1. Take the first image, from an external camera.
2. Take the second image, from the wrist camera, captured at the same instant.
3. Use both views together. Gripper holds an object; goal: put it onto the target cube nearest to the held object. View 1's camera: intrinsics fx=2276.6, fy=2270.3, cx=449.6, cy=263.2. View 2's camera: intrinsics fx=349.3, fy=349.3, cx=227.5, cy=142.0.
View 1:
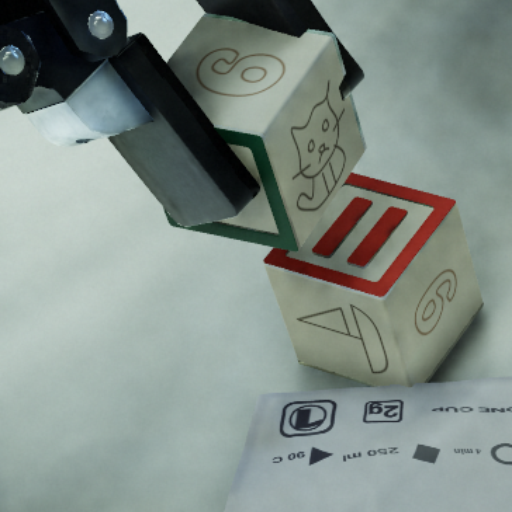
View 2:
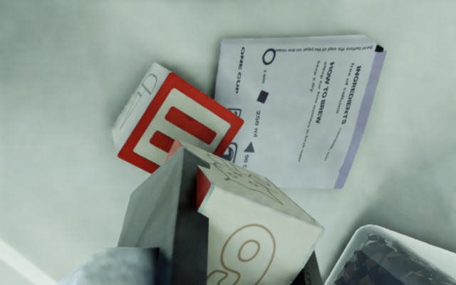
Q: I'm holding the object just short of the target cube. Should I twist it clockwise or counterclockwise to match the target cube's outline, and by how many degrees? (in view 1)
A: Clockwise, 6 degrees.
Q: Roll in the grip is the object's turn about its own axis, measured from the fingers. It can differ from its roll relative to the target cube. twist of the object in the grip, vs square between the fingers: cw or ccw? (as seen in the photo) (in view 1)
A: ccw
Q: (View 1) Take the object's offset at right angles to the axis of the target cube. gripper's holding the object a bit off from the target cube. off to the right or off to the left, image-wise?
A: to the left
